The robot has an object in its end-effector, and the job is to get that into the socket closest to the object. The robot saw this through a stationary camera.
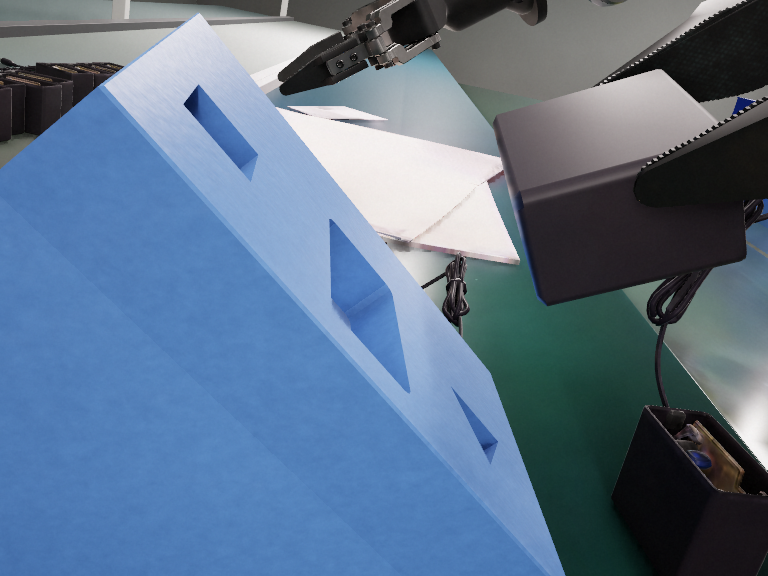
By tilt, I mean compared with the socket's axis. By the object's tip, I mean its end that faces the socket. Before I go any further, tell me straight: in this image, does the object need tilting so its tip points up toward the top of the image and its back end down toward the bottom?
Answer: No
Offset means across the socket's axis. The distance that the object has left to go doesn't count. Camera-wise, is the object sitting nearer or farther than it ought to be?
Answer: nearer
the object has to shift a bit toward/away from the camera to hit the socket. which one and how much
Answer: away, 3 mm
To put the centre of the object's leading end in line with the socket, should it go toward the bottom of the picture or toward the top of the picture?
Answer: up
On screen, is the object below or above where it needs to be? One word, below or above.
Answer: below
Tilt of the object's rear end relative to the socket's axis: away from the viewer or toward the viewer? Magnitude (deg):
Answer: 1° away
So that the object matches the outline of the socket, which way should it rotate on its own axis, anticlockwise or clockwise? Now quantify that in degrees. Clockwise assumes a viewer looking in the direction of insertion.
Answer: 1° clockwise
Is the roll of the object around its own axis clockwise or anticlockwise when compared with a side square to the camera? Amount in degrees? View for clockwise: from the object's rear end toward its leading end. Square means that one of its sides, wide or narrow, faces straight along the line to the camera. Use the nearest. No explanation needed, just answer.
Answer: 26° anticlockwise
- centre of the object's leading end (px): (512, 204)
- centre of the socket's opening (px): (366, 297)
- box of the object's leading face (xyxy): [489, 113, 540, 313]
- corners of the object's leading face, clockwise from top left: (489, 113), (513, 197), (540, 313), (512, 208)
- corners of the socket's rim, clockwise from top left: (329, 215), (391, 290), (411, 398), (331, 308)
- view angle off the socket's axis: 76°
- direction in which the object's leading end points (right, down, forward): [-0.95, 0.24, 0.18]
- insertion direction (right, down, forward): [-0.81, 0.55, 0.21]
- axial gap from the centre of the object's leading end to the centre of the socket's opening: 40 mm
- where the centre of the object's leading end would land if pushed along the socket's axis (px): (367, 304)
